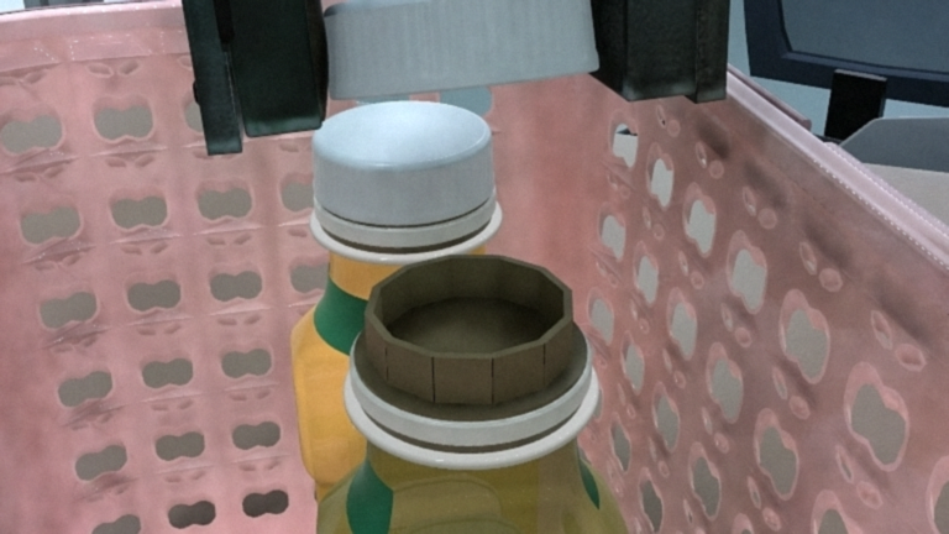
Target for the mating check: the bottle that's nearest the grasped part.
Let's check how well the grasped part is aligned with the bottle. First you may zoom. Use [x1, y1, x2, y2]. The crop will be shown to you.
[200, 0, 700, 500]
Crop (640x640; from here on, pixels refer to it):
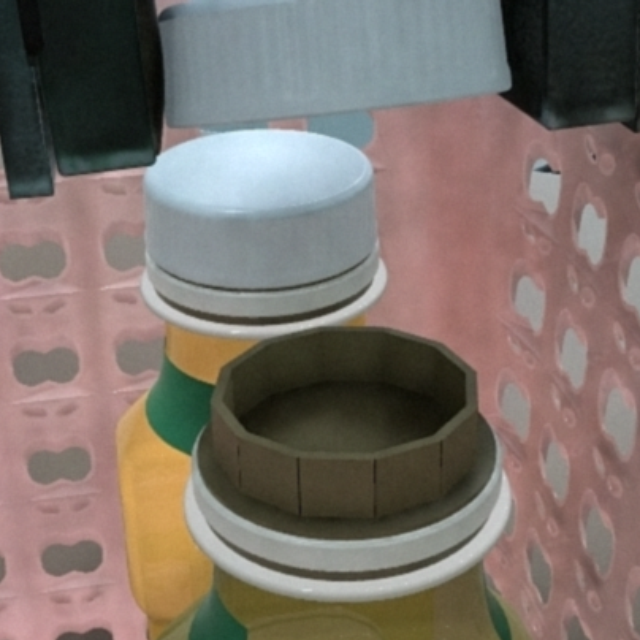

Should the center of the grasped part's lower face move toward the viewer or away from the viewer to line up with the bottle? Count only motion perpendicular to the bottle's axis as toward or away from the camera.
toward

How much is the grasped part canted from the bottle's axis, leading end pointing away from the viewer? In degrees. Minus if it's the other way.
-17.0

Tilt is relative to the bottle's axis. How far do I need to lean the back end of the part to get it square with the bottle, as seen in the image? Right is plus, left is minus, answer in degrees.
5.5°

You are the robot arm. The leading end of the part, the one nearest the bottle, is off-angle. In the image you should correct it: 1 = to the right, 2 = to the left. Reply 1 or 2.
2
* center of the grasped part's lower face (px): [338, 108]
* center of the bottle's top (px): [345, 385]
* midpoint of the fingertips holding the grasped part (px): [338, 152]
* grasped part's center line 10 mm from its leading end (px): [328, 17]
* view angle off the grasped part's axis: 88.1°
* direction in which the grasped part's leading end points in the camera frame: [0.11, 0.97, 0.21]
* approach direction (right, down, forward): [0.01, 0.88, 0.48]
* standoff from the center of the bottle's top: 34.4 mm
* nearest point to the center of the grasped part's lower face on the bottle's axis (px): [341, 118]
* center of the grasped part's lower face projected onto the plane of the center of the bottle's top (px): [343, 371]
